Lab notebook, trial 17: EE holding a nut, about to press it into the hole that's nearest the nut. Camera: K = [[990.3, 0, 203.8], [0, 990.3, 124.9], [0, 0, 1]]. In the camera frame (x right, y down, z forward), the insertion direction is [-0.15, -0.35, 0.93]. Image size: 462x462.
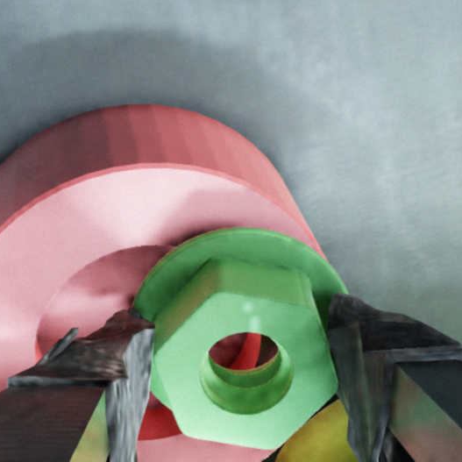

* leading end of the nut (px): (241, 327)
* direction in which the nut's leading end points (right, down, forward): [-0.02, -0.30, 0.95]
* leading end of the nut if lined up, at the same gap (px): (152, 363)
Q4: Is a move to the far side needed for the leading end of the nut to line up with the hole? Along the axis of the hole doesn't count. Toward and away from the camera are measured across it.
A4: yes
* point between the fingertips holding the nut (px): (237, 321)
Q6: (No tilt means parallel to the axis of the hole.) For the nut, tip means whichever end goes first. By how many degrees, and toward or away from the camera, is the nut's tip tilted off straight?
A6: 5 degrees, away from the camera.
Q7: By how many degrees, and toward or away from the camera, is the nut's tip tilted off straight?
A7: 5 degrees, away from the camera.
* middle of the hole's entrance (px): (149, 346)
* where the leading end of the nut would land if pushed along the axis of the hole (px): (235, 312)
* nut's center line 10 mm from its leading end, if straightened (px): (253, 365)
